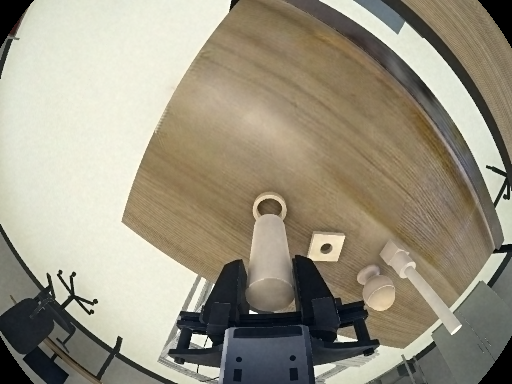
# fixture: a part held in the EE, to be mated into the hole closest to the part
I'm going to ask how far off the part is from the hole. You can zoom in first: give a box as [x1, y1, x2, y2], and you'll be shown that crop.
[150, 140, 320, 310]
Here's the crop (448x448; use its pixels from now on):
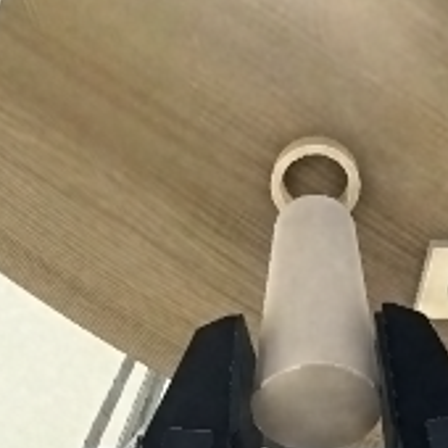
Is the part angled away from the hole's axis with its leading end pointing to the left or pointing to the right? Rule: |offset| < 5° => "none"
none
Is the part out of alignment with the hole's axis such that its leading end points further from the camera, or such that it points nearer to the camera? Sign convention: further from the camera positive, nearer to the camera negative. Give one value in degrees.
0
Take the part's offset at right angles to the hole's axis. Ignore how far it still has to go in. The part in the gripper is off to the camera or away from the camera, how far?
To the camera, 4 mm.
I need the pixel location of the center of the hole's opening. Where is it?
[315, 187]
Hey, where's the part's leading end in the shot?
[314, 231]
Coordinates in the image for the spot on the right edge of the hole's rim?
[351, 188]
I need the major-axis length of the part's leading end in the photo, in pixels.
80
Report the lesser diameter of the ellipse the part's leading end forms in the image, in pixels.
71
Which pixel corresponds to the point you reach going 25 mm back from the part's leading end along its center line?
[315, 265]
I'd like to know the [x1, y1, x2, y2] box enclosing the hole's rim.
[279, 153, 350, 220]
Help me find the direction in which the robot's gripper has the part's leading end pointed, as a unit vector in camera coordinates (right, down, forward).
[0.05, -0.28, 0.96]
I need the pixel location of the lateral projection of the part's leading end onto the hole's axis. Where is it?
[314, 240]
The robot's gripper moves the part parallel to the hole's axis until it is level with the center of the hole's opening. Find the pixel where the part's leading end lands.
[315, 179]
